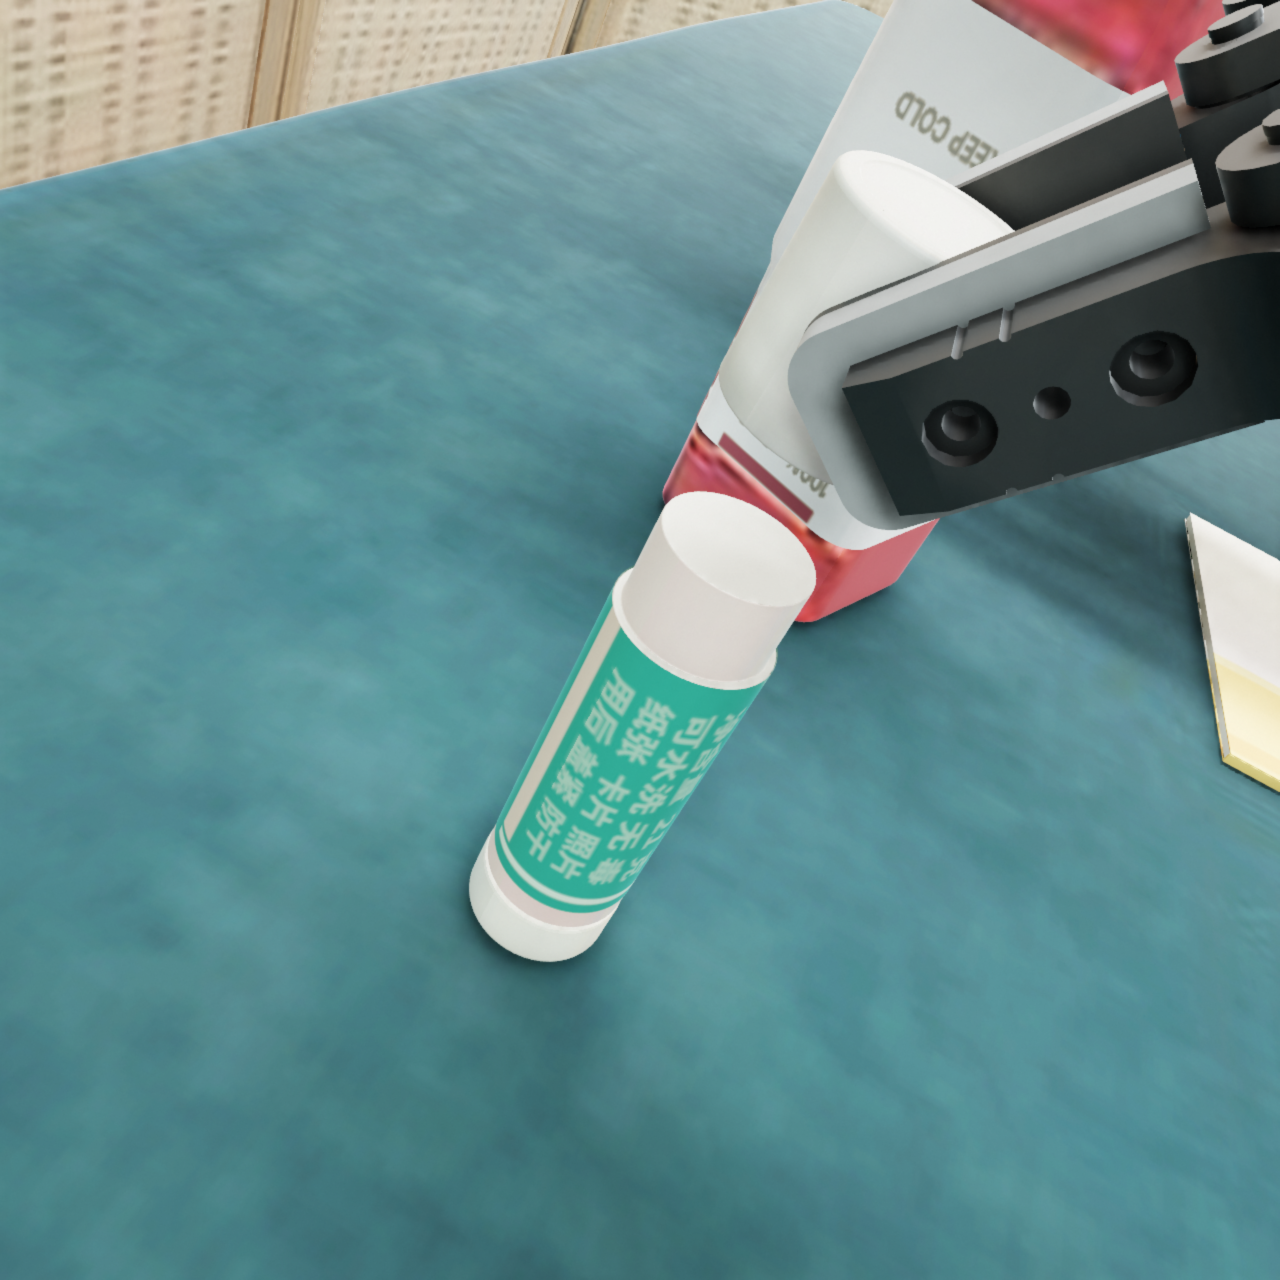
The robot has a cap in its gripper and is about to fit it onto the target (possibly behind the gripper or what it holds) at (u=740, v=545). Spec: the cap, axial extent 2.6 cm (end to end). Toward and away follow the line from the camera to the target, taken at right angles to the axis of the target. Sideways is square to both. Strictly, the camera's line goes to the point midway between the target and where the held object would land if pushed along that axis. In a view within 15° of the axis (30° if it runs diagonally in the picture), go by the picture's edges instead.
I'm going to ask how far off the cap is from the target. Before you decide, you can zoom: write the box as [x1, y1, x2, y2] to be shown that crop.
[430, 40, 1130, 740]
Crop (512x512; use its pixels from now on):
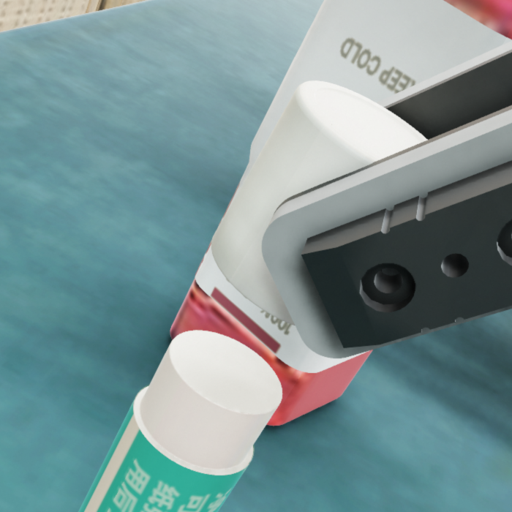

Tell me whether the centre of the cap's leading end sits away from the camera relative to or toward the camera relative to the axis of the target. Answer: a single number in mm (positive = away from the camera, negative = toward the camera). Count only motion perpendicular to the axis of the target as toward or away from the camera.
-2.9

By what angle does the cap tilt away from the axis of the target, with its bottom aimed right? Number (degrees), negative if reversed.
-3

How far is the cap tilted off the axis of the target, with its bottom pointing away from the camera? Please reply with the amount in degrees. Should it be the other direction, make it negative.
1
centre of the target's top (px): (227, 369)
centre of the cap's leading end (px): (281, 277)
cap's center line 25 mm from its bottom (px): (374, 136)
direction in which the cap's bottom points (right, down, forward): [-0.41, 0.65, 0.63]
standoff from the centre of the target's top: 21.4 mm
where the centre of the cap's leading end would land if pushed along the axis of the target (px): (224, 378)
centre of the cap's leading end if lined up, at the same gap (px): (283, 269)
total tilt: 3°
